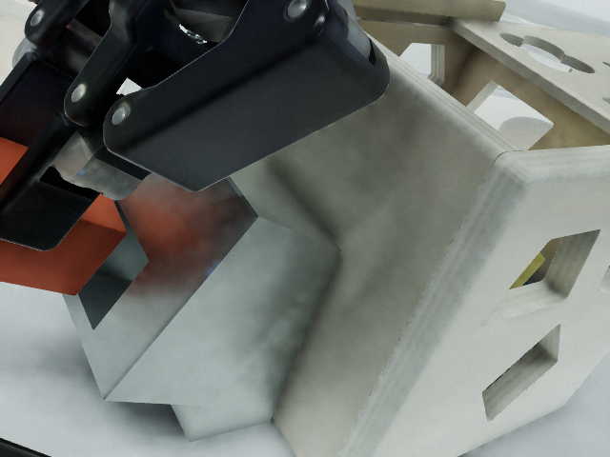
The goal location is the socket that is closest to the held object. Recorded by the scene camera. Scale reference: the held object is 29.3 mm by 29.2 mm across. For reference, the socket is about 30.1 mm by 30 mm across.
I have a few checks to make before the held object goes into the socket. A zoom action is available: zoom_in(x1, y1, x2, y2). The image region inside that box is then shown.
zoom_in(0, 80, 340, 420)
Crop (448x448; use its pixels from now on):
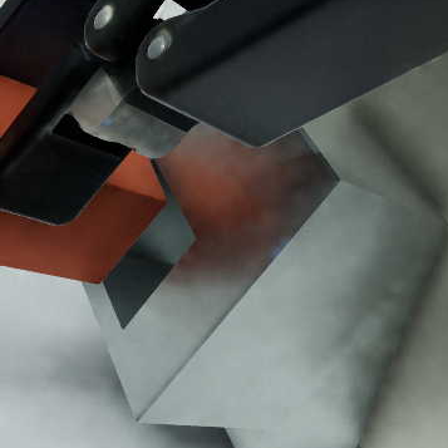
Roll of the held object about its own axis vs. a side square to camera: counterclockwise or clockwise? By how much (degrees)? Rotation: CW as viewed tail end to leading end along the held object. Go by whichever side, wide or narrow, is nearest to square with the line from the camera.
clockwise, 35.0°
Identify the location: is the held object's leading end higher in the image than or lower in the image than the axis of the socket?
higher
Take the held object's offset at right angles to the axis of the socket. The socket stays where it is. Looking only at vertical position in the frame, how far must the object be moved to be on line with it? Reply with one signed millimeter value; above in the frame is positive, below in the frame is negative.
-8 mm
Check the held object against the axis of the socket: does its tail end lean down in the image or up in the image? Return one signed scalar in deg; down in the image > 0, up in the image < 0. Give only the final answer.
-0.3
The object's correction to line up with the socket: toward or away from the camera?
Toward
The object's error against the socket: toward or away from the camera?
Away
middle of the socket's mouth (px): (138,241)
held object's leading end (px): (117,203)
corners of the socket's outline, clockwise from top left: (153,157), (196,238), (122,330), (87,244)
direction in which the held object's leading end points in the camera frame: [0.59, 0.25, 0.77]
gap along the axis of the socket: 2 mm
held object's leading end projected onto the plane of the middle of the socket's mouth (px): (123,205)
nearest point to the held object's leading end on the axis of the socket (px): (132,240)
